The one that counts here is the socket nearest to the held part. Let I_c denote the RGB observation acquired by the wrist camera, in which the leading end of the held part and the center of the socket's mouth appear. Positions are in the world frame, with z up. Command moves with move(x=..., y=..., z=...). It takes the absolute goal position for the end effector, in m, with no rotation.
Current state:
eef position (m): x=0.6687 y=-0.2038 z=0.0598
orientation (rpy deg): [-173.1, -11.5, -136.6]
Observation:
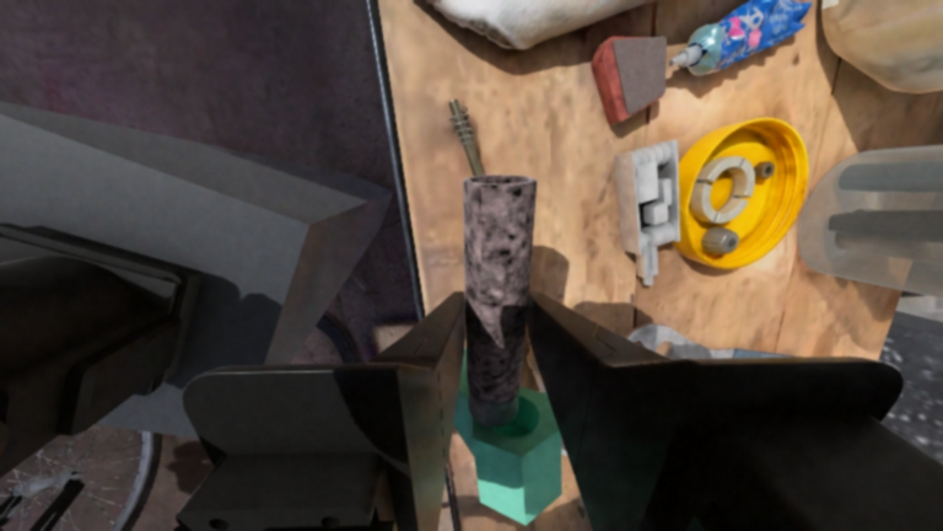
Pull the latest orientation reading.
[-173.1, -11.5, -136.6]
